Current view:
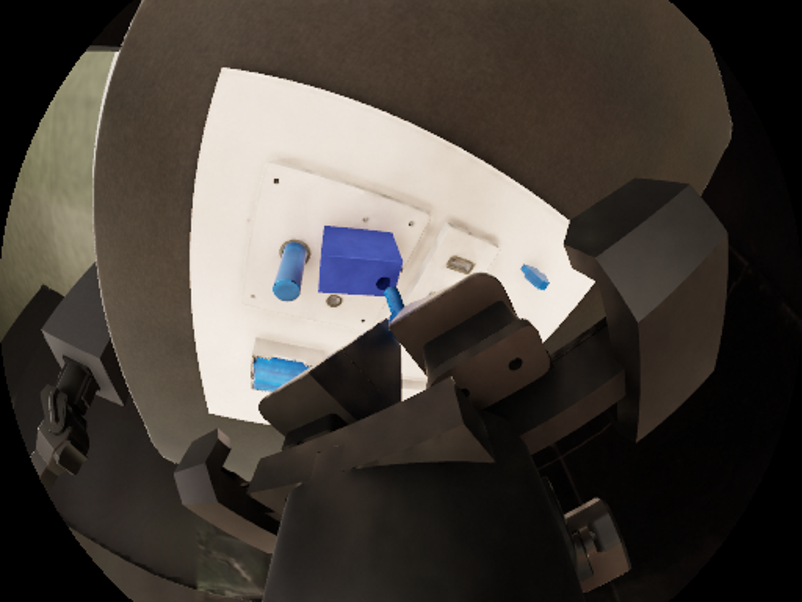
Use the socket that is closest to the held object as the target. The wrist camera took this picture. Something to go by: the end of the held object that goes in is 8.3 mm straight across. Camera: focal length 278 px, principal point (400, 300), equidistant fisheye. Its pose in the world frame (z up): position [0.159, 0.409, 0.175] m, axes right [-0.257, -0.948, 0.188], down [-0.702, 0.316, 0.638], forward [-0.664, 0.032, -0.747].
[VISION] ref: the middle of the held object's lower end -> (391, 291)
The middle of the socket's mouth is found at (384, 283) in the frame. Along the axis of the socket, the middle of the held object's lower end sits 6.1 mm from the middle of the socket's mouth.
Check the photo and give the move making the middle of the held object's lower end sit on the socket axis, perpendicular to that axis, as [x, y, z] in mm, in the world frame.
[2.2, 2.7, 0.0]
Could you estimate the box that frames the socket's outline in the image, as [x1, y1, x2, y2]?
[376, 277, 391, 290]
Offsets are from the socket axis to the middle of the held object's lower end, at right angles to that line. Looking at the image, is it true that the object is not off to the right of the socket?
No
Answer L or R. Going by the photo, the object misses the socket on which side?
R
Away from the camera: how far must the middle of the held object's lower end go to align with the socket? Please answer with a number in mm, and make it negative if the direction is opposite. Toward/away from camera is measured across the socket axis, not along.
-1.9
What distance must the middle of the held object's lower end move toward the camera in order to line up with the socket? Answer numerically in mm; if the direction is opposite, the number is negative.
1.9
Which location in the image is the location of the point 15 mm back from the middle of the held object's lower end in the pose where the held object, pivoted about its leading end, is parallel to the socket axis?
(395, 309)
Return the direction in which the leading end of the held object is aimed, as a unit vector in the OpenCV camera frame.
[-0.26, -0.69, 0.68]
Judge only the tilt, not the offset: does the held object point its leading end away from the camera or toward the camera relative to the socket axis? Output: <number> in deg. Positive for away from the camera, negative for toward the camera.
-6
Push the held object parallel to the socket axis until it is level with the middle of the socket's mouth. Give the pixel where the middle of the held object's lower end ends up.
(389, 285)
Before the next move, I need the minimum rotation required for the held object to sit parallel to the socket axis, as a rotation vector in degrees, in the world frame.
[-3, 6, 0]
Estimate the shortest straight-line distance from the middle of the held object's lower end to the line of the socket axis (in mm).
3.5 mm
